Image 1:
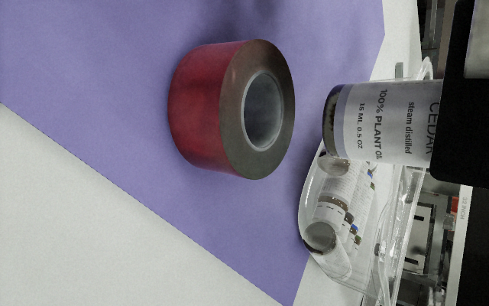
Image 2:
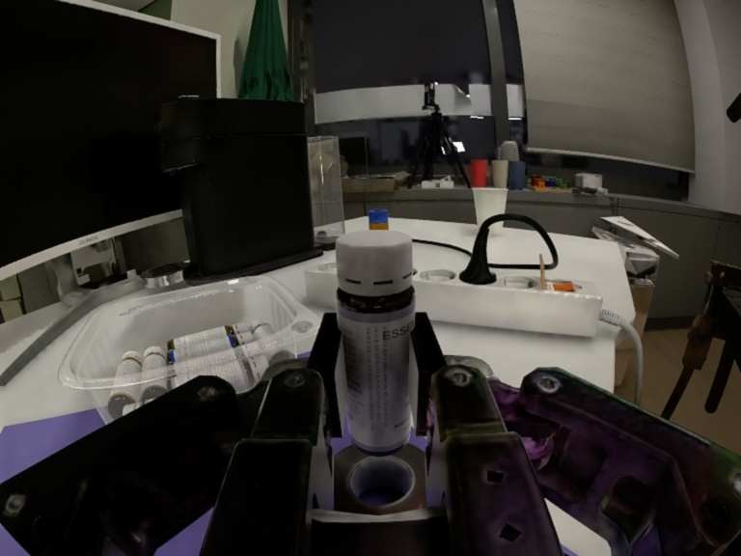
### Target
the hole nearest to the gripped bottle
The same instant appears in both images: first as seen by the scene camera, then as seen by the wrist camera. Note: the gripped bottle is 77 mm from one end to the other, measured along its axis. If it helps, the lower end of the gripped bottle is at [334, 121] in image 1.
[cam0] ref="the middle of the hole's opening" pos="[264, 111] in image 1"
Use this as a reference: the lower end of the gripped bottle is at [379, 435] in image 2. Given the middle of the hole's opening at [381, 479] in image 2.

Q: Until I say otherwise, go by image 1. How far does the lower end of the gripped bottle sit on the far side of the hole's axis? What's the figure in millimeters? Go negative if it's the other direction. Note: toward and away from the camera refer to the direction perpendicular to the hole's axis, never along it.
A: 0.5

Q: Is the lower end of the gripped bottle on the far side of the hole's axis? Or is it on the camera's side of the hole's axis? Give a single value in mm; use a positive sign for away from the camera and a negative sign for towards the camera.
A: 0.5

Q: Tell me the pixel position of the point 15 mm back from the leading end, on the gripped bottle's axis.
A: [385, 122]

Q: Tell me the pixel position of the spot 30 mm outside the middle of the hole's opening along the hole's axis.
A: [345, 114]

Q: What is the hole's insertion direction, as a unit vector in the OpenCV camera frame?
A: [-0.81, -0.11, 0.58]

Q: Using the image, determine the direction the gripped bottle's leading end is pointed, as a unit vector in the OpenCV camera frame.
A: [-0.80, -0.10, 0.60]

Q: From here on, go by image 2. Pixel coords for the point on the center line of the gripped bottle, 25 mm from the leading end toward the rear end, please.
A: [378, 387]

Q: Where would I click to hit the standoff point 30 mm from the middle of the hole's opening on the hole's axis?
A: [378, 434]

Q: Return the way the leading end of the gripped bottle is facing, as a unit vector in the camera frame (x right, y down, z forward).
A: [0.03, 0.94, 0.34]

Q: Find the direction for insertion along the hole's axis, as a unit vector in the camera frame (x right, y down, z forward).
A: [0.05, 0.95, 0.31]

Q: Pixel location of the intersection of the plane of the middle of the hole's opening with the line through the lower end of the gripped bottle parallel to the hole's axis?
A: [381, 475]

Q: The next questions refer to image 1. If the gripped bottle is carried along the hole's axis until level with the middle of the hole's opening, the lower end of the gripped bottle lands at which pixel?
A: [264, 117]

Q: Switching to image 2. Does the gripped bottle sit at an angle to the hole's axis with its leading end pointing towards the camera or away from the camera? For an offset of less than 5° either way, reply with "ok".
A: ok
